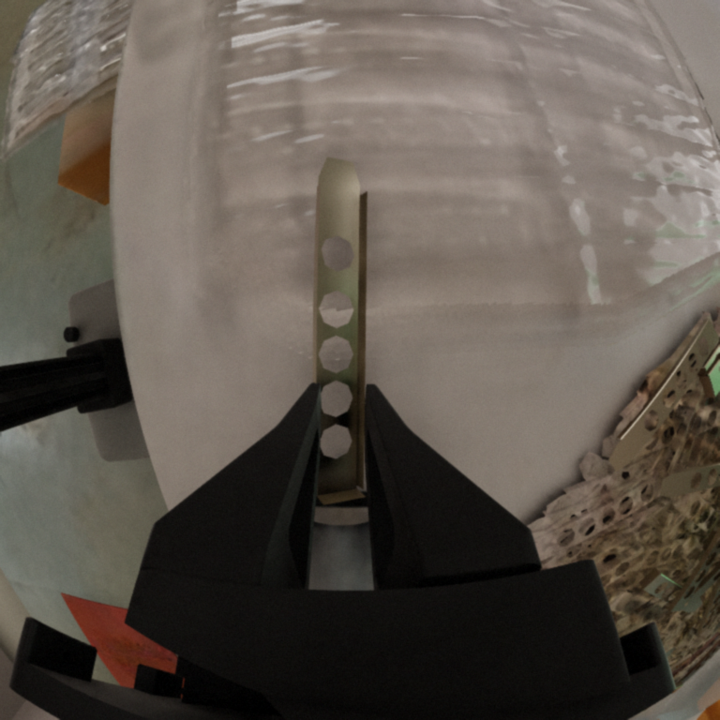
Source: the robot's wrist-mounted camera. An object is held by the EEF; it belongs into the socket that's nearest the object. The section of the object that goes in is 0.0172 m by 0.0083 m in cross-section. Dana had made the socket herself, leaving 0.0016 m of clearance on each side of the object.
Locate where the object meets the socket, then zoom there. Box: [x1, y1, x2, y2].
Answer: [180, 260, 440, 520]
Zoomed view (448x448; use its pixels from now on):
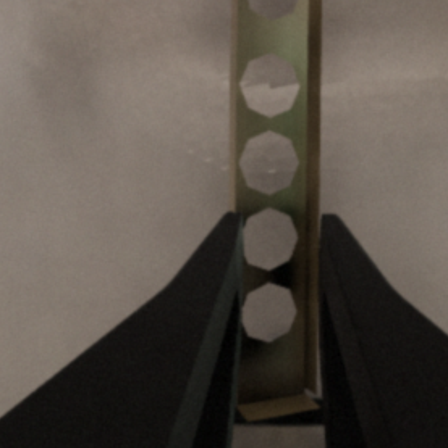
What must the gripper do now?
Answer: Twist the object 24° clockwise, as seen from its tail end. Then slide it straight in.
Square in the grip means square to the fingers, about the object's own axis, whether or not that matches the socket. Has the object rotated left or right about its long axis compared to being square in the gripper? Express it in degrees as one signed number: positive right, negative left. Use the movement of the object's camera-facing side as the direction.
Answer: 24
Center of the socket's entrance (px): x=278, y=411
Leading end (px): x=277, y=406
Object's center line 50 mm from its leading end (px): x=280, y=159
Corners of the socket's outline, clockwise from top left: x=230, y=398, x=326, y=398, x=330, y=424, x=225, y=423
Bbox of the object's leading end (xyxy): [233, 393, 319, 420]
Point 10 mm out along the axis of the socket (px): x=277, y=366
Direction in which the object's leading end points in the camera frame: [-0.02, 1.00, 0.09]
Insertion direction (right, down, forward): [-0.01, 1.00, 0.09]
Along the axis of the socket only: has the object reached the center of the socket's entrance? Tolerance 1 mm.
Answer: Yes
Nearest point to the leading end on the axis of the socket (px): x=278, y=407
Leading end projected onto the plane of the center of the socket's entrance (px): x=277, y=409
